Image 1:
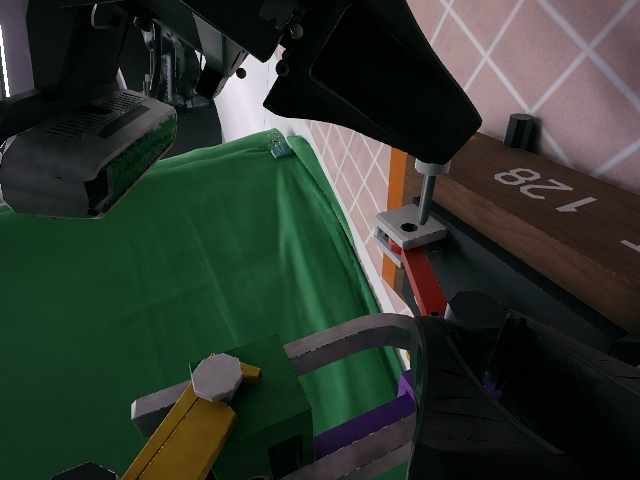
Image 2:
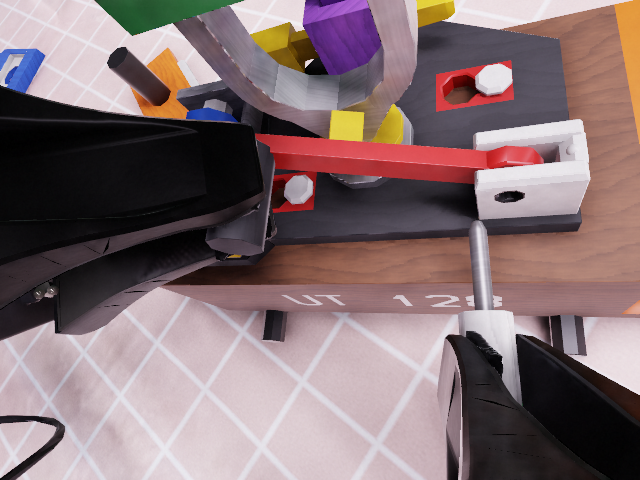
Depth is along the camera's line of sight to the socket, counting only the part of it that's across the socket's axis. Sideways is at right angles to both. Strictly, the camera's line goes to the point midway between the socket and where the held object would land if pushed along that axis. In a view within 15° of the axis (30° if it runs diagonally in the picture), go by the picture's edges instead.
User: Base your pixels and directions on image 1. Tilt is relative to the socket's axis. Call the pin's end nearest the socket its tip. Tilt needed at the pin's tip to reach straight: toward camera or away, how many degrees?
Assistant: Away, 5°
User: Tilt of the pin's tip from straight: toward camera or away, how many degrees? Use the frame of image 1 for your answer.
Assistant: Toward, 5°
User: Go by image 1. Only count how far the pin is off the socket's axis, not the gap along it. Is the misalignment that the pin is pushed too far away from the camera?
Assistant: No
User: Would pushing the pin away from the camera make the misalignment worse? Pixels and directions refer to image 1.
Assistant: No
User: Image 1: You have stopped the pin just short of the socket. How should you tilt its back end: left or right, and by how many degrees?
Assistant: Left, 2°
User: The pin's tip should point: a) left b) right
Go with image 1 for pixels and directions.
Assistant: b
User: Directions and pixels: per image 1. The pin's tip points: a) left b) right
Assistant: a
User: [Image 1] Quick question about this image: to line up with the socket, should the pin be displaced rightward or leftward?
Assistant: It should be displaced leftward.
